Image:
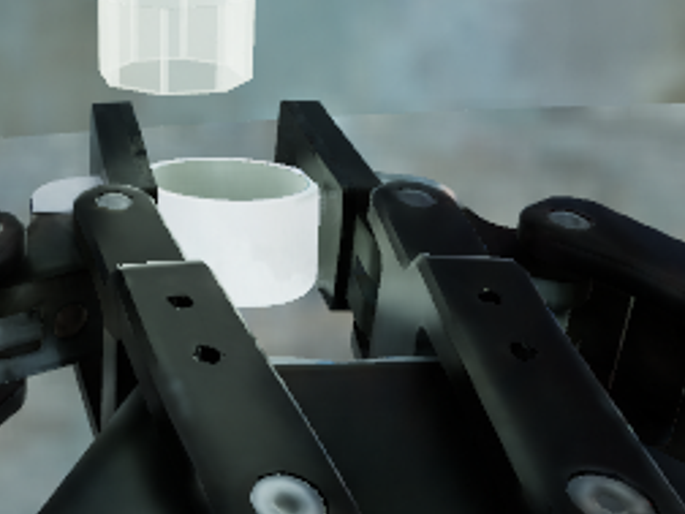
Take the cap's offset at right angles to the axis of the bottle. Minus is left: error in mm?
8.8 mm
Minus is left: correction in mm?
-8.8 mm
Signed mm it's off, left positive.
-8.8 mm
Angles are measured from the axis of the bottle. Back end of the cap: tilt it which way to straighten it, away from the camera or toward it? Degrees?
Away from the camera, 7°
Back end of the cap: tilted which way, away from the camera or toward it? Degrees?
Toward the camera, 7°
